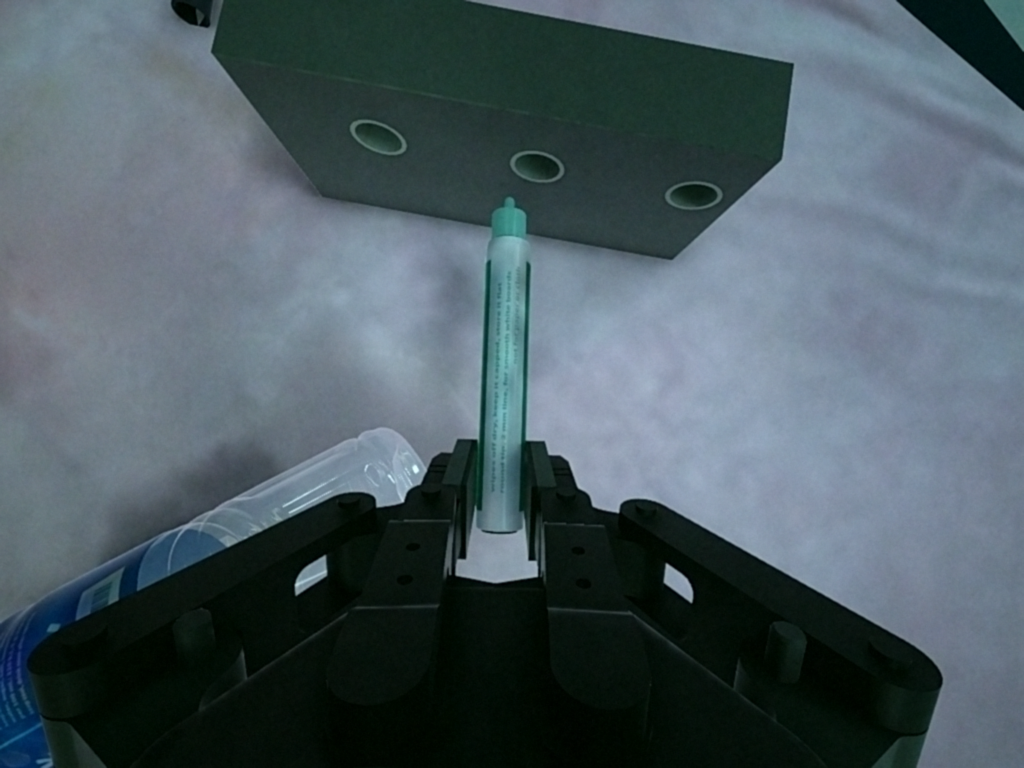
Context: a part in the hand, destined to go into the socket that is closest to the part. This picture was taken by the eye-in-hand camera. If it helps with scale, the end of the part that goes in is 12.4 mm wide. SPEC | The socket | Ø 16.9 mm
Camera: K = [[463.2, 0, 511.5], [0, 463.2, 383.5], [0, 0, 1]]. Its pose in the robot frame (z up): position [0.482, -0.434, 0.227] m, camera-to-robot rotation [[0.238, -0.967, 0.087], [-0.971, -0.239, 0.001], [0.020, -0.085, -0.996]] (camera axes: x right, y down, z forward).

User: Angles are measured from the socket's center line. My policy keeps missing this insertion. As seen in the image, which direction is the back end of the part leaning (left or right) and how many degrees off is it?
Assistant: Right, 8 degrees

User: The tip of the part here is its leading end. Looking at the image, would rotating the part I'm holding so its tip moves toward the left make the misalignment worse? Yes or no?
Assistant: Yes

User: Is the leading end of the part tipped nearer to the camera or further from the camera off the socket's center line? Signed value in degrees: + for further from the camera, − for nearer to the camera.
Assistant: +5

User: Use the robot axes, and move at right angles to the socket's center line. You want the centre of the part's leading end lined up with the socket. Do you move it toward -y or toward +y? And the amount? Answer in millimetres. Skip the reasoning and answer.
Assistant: 8 mm -y

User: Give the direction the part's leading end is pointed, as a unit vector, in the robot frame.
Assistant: [0.98, 0.21, -0.07]

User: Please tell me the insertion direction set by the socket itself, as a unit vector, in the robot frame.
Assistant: [1.00, 0.07, 0.00]

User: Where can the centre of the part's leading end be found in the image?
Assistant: [509, 197]

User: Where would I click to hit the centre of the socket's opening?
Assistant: [537, 167]

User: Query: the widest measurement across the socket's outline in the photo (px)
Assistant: 46

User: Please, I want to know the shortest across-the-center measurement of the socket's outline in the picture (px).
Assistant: 25

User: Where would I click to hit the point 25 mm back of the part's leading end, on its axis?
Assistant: [507, 261]

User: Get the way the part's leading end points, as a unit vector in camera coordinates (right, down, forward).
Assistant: [0.03, -0.99, 0.16]

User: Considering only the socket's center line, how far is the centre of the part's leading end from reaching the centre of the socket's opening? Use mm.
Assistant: 13 mm

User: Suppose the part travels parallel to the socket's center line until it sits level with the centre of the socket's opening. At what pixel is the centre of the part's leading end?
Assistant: [515, 163]
